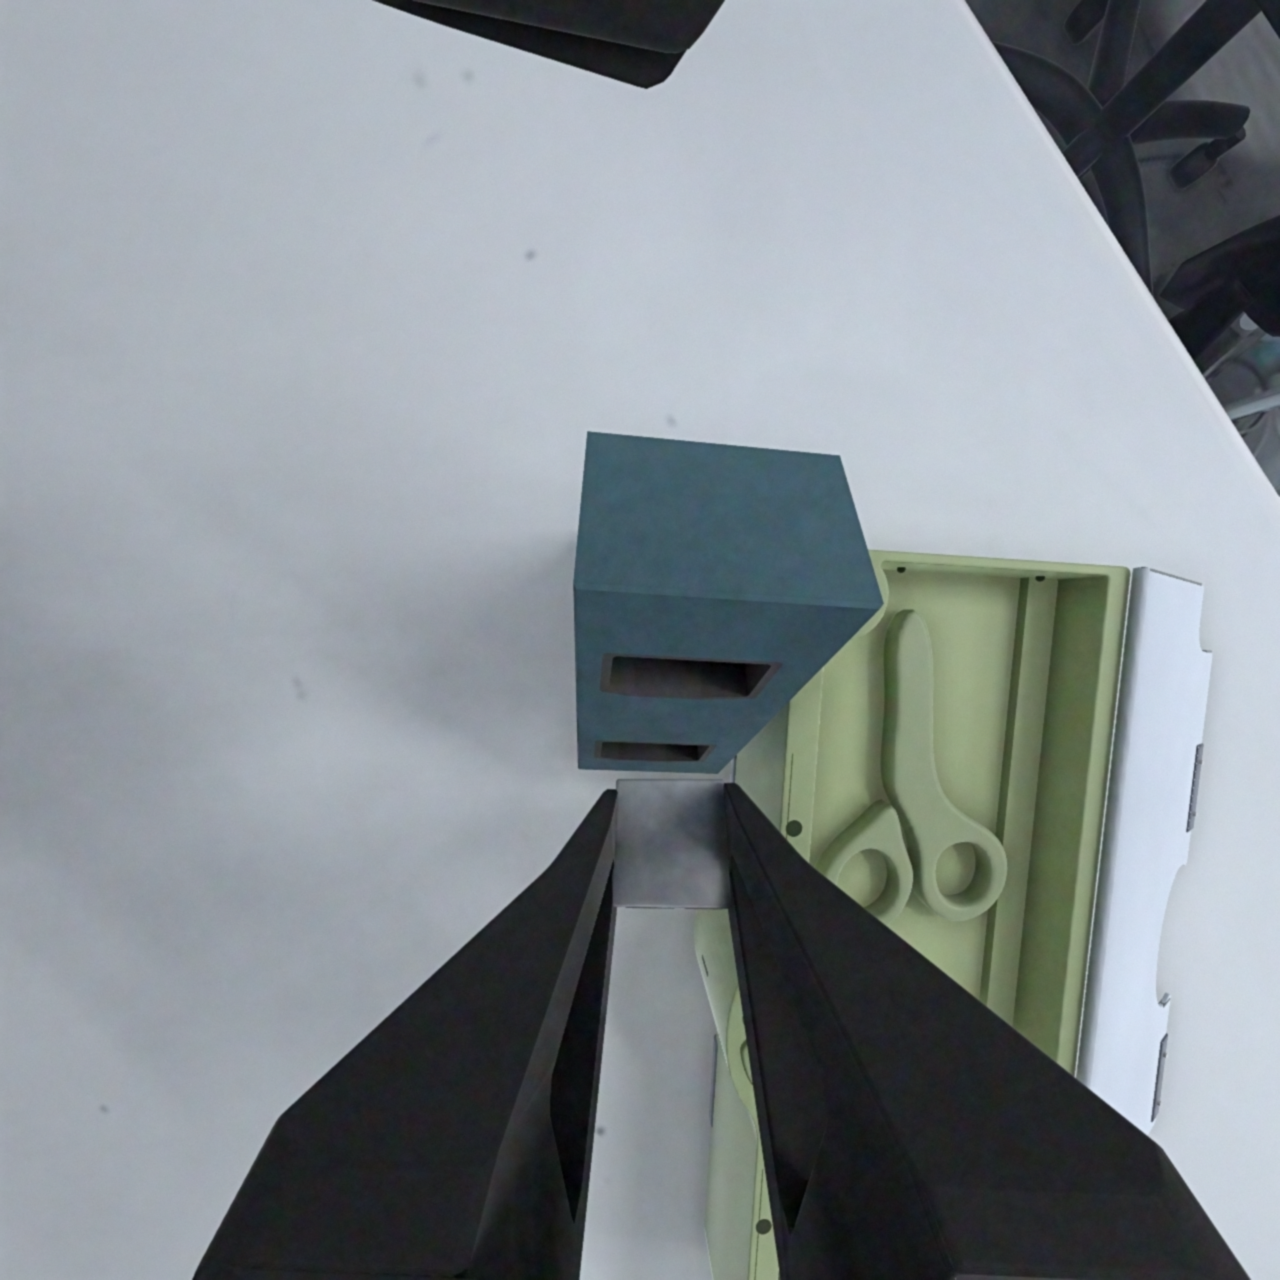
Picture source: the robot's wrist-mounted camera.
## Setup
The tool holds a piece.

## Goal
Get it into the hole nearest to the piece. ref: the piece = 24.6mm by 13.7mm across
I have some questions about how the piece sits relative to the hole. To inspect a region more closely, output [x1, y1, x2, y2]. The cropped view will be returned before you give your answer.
[520, 710, 790, 980]
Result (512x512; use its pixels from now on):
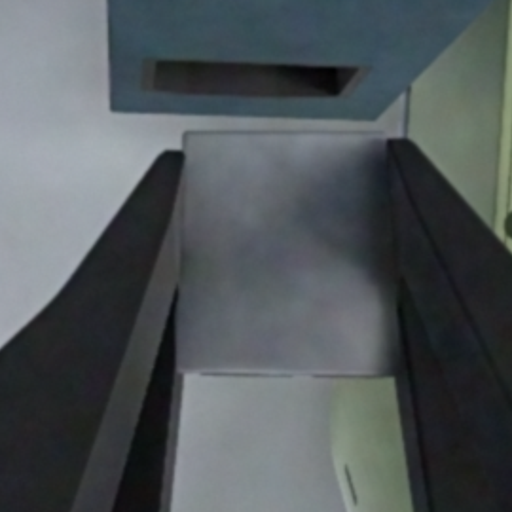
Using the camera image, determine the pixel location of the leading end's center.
(284, 141)
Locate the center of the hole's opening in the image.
(251, 80)
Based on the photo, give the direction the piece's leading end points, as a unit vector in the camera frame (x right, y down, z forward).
[0.01, -0.87, 0.50]
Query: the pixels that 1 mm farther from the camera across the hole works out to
2.2
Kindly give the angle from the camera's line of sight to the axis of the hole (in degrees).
74 degrees
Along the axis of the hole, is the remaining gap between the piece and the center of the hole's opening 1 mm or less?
No
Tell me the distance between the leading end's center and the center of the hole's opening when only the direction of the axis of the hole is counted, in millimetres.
8.0 mm
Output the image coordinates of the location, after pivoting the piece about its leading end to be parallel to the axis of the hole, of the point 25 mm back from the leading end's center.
(289, 370)
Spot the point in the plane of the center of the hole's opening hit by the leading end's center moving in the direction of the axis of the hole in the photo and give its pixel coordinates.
(282, 79)
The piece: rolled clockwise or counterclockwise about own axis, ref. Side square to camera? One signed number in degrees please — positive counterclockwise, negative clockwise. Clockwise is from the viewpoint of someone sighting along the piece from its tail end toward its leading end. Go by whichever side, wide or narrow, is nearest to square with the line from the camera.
-1
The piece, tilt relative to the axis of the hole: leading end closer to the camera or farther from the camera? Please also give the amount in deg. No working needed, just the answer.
0 degrees
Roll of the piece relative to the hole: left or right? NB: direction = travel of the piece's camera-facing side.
Left
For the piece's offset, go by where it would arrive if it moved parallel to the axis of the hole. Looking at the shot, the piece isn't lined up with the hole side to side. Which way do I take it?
Left
